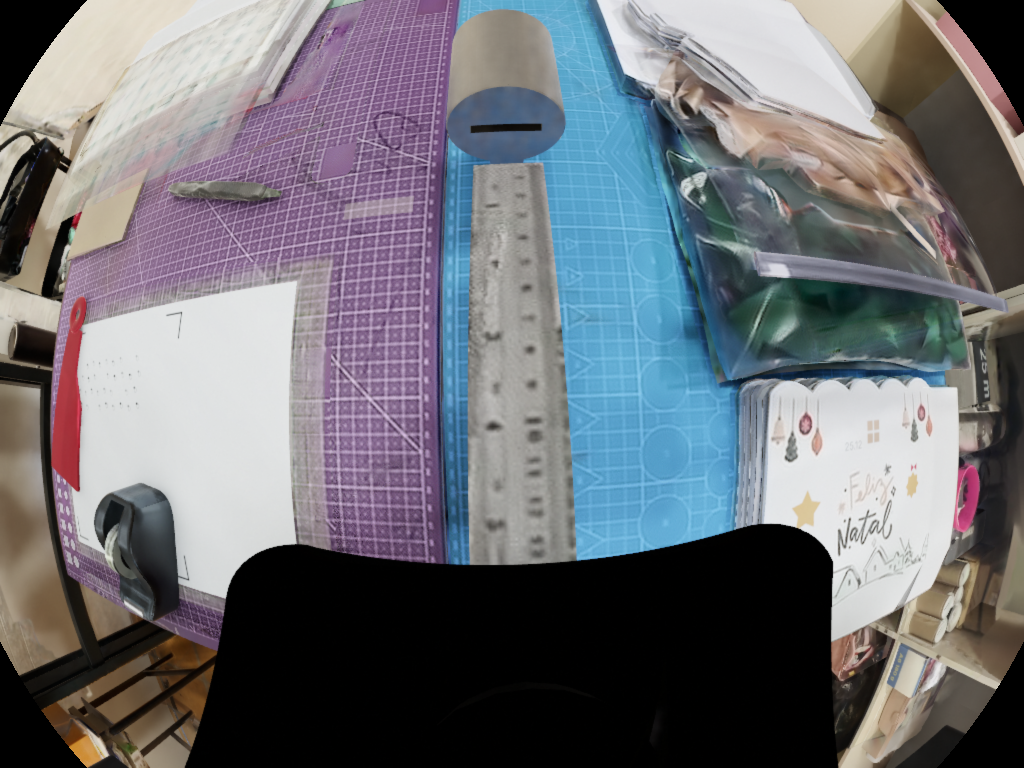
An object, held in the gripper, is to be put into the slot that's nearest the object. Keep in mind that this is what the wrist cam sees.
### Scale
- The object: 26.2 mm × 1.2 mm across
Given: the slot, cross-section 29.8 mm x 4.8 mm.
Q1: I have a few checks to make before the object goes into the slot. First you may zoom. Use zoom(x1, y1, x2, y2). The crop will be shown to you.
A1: zoom(340, 60, 700, 420)
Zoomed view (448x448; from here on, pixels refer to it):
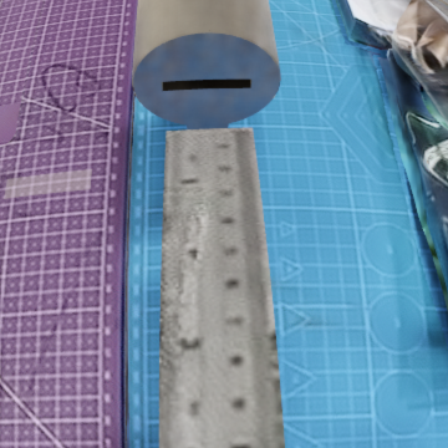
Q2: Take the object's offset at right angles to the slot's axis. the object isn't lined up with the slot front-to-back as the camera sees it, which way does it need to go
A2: back, away from the camera
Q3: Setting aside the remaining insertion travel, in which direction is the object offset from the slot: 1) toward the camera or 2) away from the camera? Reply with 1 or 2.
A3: 1
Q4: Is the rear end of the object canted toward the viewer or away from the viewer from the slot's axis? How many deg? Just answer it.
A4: 13.2° toward
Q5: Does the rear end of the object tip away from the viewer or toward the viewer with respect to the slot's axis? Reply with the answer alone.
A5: Toward
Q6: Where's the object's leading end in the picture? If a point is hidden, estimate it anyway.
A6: [209, 130]
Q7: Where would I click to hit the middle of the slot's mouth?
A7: [206, 84]
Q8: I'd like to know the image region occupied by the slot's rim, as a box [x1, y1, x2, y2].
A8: [161, 79, 251, 91]
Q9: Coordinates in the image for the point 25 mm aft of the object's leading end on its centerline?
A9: [211, 186]
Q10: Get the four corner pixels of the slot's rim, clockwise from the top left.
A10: [161, 81], [251, 79], [250, 88], [162, 91]
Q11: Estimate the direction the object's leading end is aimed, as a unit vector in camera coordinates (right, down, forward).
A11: [-0.03, -0.95, 0.32]
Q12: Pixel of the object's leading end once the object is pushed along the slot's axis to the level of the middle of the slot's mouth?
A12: [207, 76]
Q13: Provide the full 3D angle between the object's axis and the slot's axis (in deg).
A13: 13.2
